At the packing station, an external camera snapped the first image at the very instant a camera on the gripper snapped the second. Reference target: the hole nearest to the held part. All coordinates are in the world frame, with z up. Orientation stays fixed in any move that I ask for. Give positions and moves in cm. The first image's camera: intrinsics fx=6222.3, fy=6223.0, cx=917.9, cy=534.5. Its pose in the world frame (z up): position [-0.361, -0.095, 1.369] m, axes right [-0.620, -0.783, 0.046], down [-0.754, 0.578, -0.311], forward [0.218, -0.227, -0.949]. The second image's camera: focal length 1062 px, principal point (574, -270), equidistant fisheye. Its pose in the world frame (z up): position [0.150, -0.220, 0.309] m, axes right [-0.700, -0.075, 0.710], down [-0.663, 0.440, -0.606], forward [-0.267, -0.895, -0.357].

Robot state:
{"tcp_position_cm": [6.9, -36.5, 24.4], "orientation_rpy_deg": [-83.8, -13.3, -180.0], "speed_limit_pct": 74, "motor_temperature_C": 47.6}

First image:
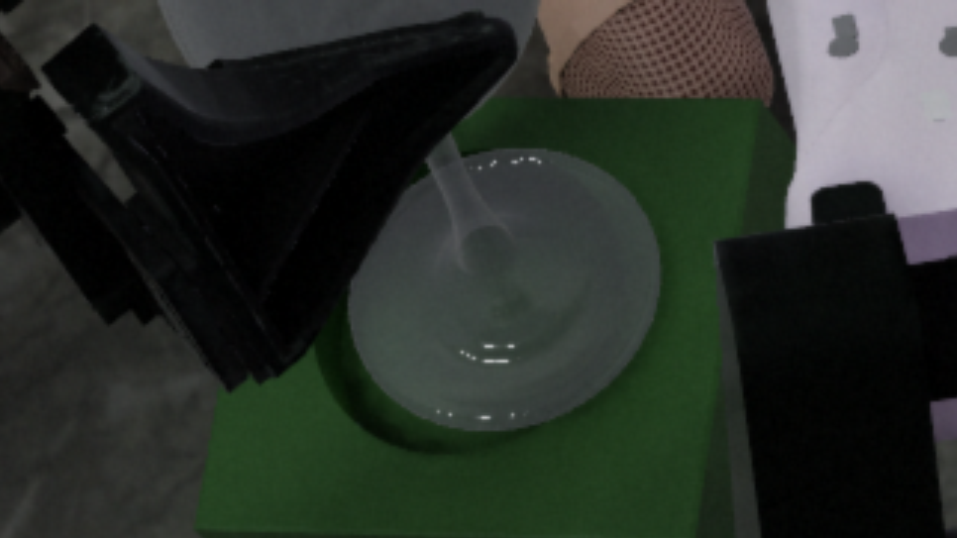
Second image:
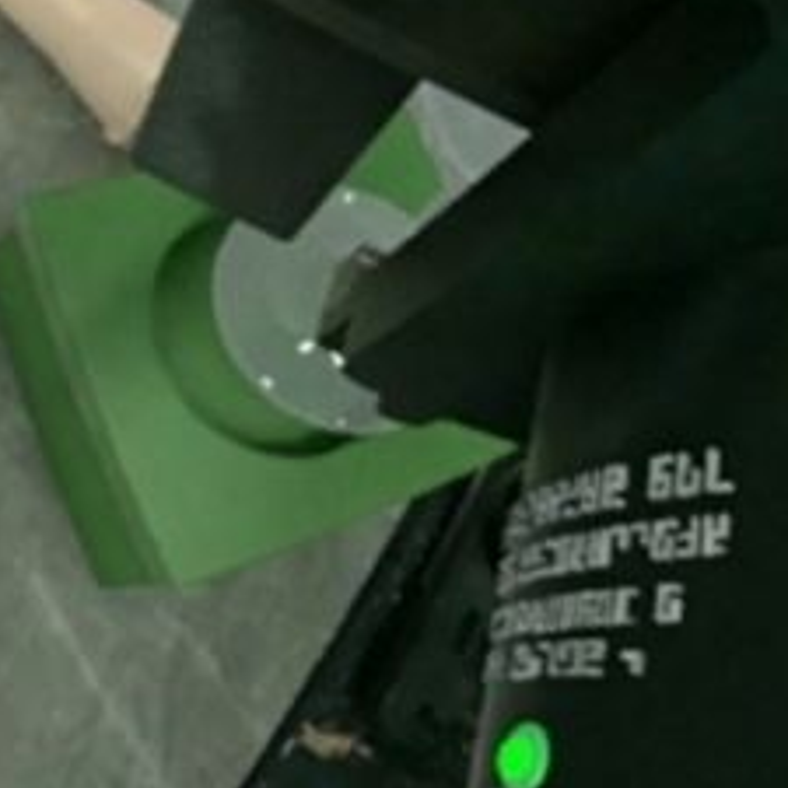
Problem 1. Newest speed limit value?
74%
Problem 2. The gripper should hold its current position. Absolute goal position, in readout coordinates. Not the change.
[6.9, -36.5, 24.4]
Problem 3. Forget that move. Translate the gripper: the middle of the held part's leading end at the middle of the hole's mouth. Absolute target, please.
[7.7, -36.0, 23.2]
